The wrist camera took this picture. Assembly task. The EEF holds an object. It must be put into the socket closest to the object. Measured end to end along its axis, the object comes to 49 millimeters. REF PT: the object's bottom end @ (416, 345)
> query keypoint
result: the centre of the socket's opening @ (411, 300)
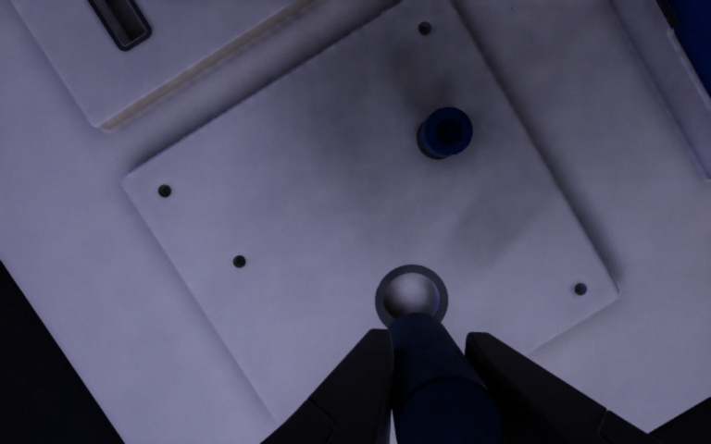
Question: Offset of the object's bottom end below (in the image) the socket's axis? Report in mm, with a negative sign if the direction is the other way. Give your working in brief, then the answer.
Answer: Leading end at (416, 345), socket at (411, 300)
Gap along the axis ≈ 32.4 mm
Pushed straight in, it lands at (402, 312)
Its miss has a component of 11.3 px toward the bottom of the picture
Scale that way ≈ 3.26 px/mm
Offset = 11.3 / 3.26 = 3.5 mm
Answer: 3.5

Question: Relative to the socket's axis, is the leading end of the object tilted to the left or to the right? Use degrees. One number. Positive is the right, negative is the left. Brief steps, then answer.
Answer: Leading end at (416, 345)
30 mm back along its center line: (432, 387)
If it were straight, that would be at (437, 395)
The difference has a component of 4.3 px to the left
At about 5.43 px/mm, that's 4.3 / 5.43 = 0.8 mm
Its tail end leans asin(0.8 / 30) = 2° that way, so its leading end points to the right
Answer: 2

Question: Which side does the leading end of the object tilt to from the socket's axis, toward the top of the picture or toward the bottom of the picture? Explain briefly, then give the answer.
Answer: Leading end at (416, 345)
30 mm back along its center line: (432, 387)
If it were straight, that would be at (437, 395)
The difference has a component of 8.2 px toward the top of the picture
At about 5.29 px/mm, that's 8.2 / 5.29 = 1.6 mm
Its tail end leans asin(1.6 / 30) = 3° that way, so its leading end points toward the bottom of the picture
Answer: down

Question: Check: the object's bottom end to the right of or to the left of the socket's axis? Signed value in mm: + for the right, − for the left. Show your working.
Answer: Leading end at (416, 345), socket at (411, 300)
Gap along the axis ≈ 32.4 mm
Pushed straight in, it lands at (402, 312)
Its miss has a component of 9.0 px to the left
Scale that way ≈ 3.31 px/mm
Offset = 9.0 / 3.31 = 2.7 mm
Answer: -2.7

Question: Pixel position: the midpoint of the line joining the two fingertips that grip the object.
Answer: (419, 355)

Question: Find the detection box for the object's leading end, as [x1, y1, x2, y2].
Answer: [382, 311, 449, 378]

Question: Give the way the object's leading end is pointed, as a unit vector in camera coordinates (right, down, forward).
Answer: [0.01, -0.02, 1.00]

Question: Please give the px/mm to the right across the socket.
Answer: 3.3
